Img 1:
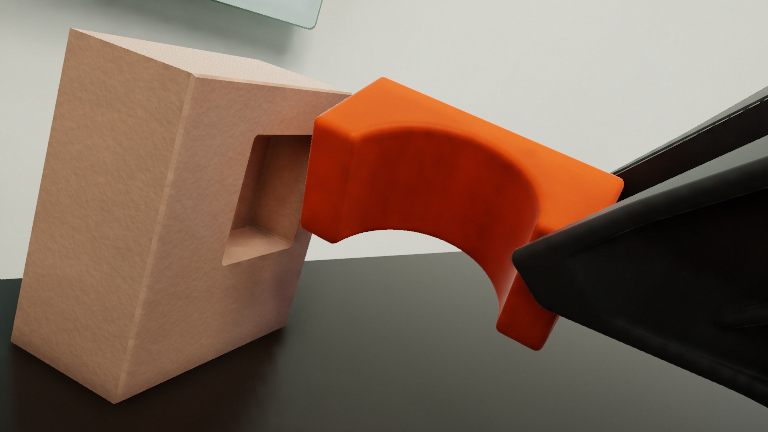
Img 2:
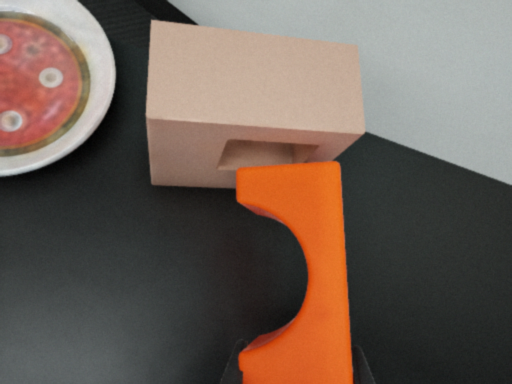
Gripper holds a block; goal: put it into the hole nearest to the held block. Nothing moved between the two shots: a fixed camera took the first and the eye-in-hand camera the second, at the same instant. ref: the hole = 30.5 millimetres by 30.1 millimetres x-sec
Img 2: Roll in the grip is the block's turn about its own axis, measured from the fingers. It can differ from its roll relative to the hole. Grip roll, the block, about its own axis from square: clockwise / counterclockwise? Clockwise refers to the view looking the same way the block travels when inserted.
counterclockwise
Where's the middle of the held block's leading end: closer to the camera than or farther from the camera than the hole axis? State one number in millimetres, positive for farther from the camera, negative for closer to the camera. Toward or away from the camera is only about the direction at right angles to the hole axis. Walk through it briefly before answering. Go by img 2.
Img 2: leading end at [291, 174], hole at [264, 158]
Img 1: leading end at [339, 149], hole at [275, 196]
Let g be the gap along the axis, d the offset away from img 2's camera, and s the offset to the right in img 2
s ≈ 8.9 mm
In img 2 it looks 5.2 mm out along the axis: 0.94 g + 0.33 d - 0.01 s = 5.2
In img 1 it looks -15.8 mm across the axis (down is positive): 0.85 d - 0.53 s = -15.8
Solving: g = 10.2 mm, d = -13.0 mm
Answer: -13.0
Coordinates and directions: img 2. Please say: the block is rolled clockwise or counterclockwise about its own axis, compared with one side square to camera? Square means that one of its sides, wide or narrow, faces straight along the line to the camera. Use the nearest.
counterclockwise
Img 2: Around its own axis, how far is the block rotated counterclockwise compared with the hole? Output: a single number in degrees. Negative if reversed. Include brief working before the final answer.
Across its leading end, its midline runs from [245, 177] to [339, 171]
Matched to the hole, that would run from [245, 173] to [335, 175]
So it's rolled about 23° counterclockwise
Answer: 23
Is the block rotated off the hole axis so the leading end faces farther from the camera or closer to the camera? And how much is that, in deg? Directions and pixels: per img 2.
5 degrees closer
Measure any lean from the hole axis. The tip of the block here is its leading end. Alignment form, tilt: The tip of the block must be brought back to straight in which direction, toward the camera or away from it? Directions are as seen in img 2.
The tip must be brought back 5° away from the camera.
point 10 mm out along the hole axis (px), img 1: [310, 211]
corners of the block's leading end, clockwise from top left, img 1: [311, 116], [382, 73], [361, 175], [296, 228]
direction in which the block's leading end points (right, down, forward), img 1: [-0.85, -0.43, 0.30]
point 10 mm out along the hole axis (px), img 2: [264, 185]
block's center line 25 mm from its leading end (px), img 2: [294, 255]
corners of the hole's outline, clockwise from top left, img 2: [227, 138], [320, 145], [292, 173], [215, 169]
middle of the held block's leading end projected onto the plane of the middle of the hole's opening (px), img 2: [290, 143]
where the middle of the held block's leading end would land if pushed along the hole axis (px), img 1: [302, 135]
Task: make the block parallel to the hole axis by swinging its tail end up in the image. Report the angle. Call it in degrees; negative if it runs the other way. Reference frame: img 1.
4
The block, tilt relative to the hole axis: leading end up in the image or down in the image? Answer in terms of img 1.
up
